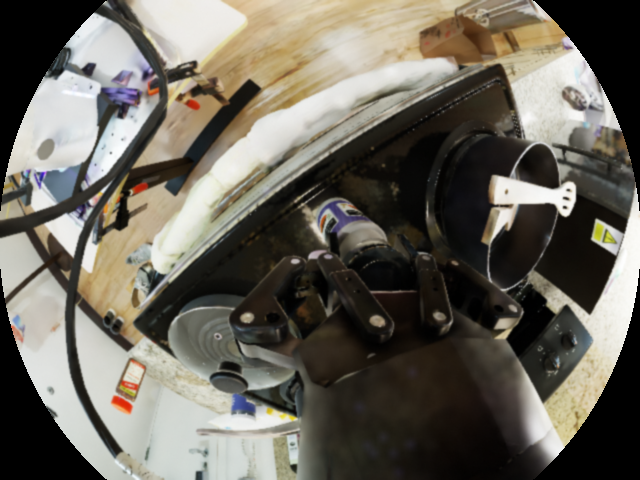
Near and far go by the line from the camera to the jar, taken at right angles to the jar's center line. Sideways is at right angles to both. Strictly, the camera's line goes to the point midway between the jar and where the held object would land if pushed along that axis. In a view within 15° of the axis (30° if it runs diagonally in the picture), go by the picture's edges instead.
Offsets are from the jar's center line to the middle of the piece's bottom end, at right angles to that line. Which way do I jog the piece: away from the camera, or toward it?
away

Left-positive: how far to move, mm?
-4 mm

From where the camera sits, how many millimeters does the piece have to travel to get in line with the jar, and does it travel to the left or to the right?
4 mm, to the right

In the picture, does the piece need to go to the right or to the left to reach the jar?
It needs to go to the right.

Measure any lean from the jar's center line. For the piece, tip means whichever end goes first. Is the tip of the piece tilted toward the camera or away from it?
away
